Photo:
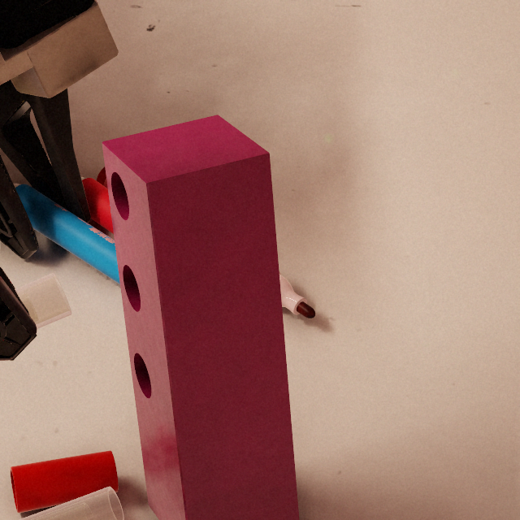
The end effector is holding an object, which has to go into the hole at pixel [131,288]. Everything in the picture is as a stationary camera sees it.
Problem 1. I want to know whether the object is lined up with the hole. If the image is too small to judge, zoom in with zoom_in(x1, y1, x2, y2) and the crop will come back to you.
zoom_in(0, 150, 220, 370)
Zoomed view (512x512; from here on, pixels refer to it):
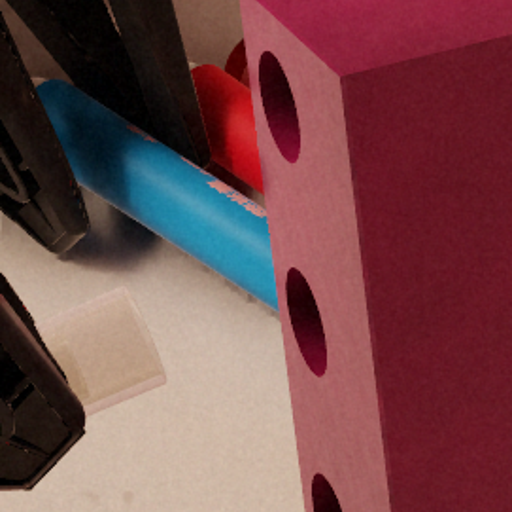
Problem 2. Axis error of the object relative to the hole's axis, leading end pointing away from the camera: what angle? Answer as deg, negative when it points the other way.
-8
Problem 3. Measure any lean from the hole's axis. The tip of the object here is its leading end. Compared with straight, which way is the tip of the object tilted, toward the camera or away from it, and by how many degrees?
Toward the camera, 8°
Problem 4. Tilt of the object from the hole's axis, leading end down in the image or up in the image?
Up
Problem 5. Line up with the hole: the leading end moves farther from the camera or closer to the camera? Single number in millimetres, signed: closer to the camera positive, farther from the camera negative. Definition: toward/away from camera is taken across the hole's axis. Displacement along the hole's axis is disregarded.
-11.4
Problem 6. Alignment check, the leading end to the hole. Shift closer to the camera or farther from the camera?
Farther
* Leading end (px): (145, 334)
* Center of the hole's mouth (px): (306, 322)
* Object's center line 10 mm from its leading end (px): (80, 362)
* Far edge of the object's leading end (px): (141, 334)
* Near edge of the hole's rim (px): (321, 318)
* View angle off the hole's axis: 75°
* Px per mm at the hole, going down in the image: 6.8
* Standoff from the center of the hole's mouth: 26.3 mm
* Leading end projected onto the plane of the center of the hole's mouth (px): (319, 288)
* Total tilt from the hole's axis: 12°
